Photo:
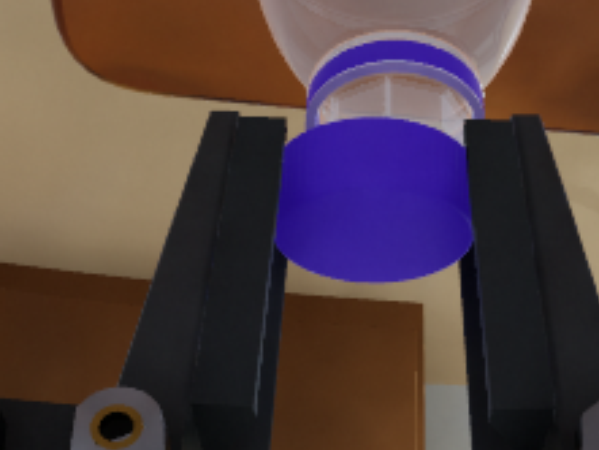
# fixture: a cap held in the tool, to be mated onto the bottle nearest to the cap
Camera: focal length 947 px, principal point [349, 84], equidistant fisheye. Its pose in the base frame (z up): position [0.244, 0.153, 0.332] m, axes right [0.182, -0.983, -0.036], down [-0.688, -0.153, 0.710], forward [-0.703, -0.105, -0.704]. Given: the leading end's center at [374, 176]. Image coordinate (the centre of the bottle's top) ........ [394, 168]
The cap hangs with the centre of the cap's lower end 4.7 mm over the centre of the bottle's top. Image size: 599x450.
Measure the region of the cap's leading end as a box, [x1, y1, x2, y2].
[273, 115, 475, 226]
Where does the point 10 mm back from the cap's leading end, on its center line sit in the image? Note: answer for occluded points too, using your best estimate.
[373, 230]
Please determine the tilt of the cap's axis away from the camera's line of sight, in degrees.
57°
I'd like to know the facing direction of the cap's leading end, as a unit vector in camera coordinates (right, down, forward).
[0.02, -0.78, 0.62]
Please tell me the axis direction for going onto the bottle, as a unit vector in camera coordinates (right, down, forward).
[0.04, -0.71, 0.70]
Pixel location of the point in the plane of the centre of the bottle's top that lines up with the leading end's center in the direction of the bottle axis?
[374, 154]
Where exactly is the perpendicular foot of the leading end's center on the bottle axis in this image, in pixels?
[394, 190]
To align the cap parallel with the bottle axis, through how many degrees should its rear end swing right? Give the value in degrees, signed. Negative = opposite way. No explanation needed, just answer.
-1
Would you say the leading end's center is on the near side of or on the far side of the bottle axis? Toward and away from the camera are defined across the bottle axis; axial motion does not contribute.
Near side
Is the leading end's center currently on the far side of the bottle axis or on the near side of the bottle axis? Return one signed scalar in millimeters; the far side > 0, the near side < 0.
-3.6
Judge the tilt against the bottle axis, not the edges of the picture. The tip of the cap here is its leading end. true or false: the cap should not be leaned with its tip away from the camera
false
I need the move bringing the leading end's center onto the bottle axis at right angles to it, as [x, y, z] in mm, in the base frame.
[-2.9, -4.0, 0.0]
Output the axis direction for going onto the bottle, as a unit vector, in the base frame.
[0.00, 0.00, -1.00]
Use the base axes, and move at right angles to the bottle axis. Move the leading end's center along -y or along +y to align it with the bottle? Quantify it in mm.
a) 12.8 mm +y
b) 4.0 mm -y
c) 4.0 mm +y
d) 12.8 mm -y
b
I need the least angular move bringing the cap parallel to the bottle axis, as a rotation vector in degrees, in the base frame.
[-2, 6, 0]
